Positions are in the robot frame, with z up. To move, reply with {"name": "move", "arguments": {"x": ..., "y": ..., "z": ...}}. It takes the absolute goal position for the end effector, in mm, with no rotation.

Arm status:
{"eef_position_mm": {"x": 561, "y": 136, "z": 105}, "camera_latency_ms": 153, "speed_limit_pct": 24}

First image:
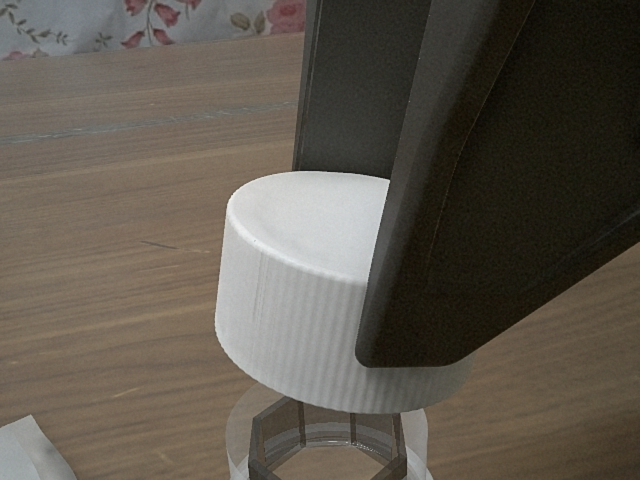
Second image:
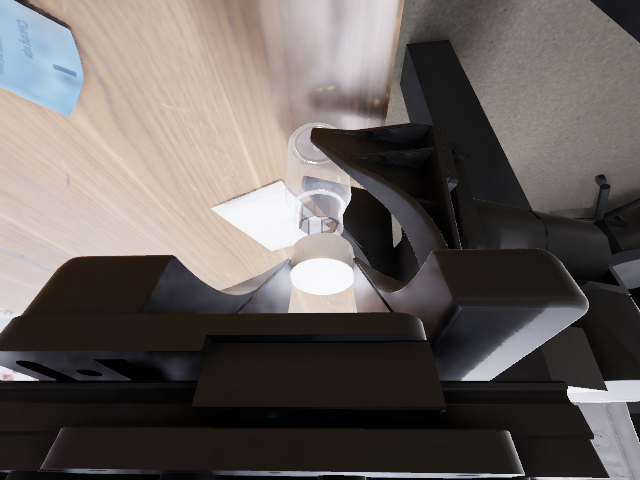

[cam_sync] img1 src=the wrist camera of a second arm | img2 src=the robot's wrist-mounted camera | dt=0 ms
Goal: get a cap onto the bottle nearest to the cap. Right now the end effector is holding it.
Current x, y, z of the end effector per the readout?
{"x": 561, "y": 136, "z": 105}
